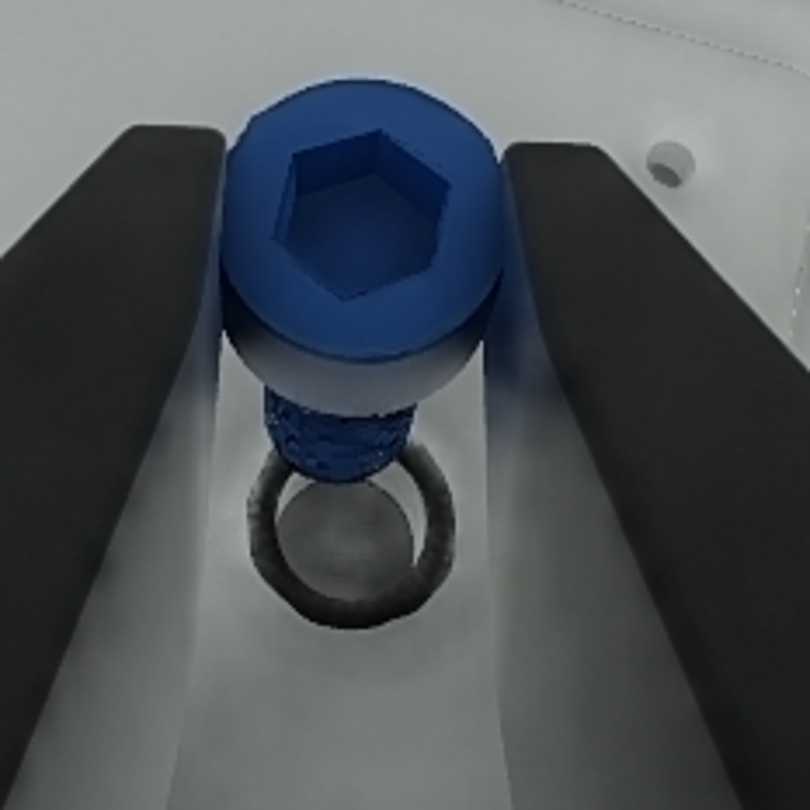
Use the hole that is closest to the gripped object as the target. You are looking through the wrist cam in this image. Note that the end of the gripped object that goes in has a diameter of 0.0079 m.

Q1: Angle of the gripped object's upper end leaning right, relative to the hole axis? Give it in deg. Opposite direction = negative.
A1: -1
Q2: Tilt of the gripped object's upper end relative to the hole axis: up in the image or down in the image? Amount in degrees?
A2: Up, 1°
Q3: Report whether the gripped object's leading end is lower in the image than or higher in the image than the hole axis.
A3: Higher
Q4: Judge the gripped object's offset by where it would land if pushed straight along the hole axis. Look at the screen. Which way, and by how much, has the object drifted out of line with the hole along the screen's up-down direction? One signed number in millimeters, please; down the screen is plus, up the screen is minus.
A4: -2 mm
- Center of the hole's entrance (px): [351, 519]
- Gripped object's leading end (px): [338, 411]
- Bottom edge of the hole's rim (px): [350, 600]
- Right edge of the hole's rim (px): [427, 521]
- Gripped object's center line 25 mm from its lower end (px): [360, 236]
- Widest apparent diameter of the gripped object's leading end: 150 px
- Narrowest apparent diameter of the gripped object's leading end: 146 px
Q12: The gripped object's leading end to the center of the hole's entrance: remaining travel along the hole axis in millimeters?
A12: Unclear from nearly end-on: roughly 6 to 18 mm. A side view would help.
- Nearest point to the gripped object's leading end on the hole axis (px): [370, 453]
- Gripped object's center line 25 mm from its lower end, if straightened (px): [373, 249]
